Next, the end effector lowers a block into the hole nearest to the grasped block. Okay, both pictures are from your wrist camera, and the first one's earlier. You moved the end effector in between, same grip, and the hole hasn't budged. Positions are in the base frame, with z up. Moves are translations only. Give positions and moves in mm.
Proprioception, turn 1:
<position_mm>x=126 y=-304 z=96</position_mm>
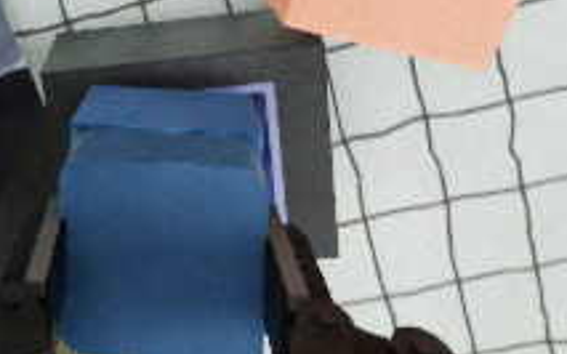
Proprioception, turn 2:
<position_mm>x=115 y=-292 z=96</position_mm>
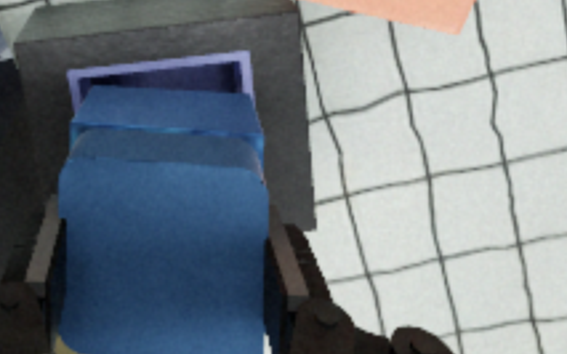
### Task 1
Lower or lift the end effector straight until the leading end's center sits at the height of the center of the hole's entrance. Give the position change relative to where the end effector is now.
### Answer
x=0 y=0 z=-10
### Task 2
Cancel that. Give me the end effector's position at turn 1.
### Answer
x=126 y=-304 z=96
